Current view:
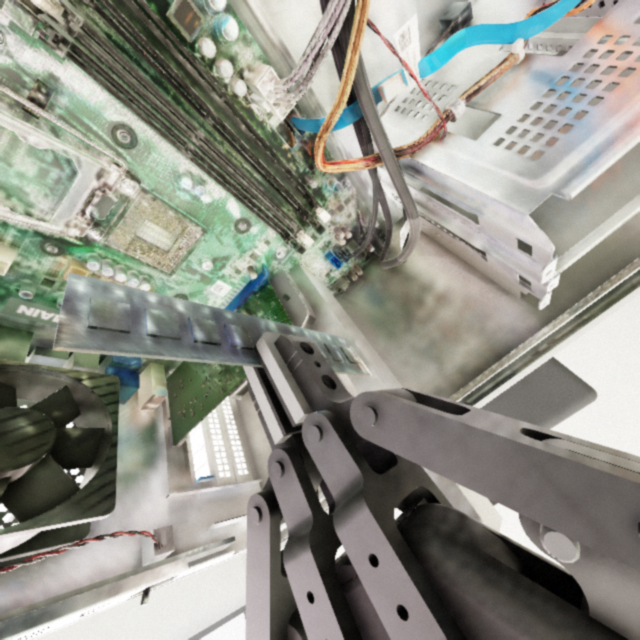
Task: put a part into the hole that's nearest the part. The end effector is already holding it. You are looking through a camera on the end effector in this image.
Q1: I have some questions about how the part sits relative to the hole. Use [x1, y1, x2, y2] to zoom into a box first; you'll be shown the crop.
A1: [140, 200, 440, 500]
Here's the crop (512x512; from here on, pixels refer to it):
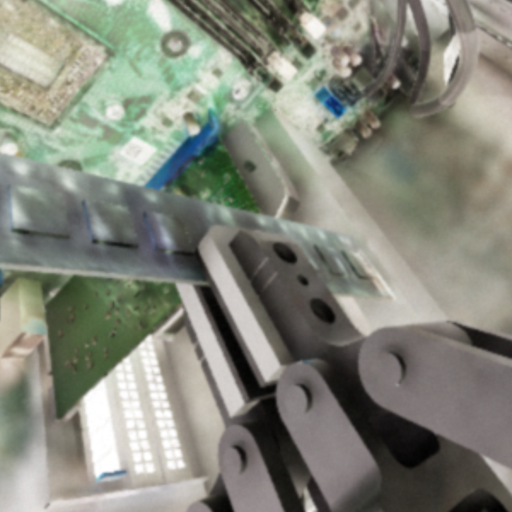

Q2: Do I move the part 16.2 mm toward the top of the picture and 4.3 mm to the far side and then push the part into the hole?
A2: No. That move goes the wrong way. Swing the part's rear end 10° toward the top of the picture and 5° to the near side, pivoting on its leading end. Shift the part 16.2 mm toward the bottom of the picture and 4.3 mm to the far side. Then push it straight in.

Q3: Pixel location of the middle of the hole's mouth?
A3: (352, 307)

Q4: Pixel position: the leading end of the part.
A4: (371, 266)

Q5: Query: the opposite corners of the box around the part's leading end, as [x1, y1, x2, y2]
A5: [349, 235, 396, 301]

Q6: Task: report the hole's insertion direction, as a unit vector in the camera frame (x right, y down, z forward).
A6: [0.56, 0.33, 0.76]

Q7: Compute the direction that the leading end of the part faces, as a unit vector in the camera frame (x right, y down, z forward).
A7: [0.68, 0.19, 0.71]

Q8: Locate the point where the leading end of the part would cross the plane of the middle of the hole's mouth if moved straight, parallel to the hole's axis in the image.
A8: (378, 269)
